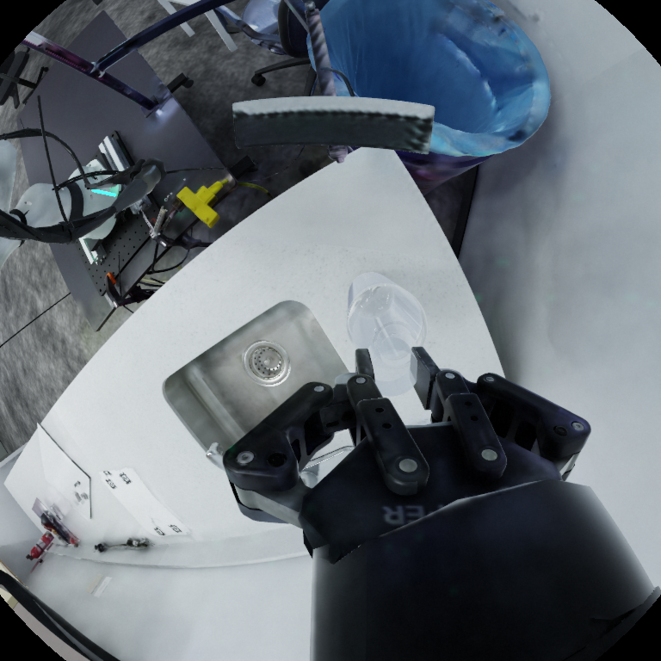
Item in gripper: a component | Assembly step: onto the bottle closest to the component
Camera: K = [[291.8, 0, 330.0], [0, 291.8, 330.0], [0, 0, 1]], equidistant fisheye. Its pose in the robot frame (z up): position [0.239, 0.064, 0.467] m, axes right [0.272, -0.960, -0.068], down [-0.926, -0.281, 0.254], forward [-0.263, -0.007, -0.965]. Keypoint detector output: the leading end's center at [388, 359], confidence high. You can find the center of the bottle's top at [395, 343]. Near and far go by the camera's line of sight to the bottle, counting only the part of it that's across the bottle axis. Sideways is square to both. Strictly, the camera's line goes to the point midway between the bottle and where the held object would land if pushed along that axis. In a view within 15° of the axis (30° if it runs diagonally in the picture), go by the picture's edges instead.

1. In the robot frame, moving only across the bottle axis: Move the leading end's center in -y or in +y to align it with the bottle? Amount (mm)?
-y, 10 mm
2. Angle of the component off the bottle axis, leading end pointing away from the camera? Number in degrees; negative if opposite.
-6
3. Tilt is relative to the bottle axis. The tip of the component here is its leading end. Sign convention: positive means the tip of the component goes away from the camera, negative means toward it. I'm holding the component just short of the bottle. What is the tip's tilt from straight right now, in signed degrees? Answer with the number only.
-6
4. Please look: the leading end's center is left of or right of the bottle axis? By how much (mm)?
Left, 8 mm
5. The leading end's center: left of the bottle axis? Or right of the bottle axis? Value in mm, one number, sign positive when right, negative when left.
-8
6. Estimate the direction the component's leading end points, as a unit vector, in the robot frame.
[0.08, 0.07, -0.99]
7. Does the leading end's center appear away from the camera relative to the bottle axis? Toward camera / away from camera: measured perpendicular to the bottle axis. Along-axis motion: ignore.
No
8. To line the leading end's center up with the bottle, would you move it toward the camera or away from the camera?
Away
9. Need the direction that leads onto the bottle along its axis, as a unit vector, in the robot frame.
[0.00, 0.00, -1.00]
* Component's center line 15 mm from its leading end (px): [392, 372]
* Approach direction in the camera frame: [0.07, -0.25, 0.96]
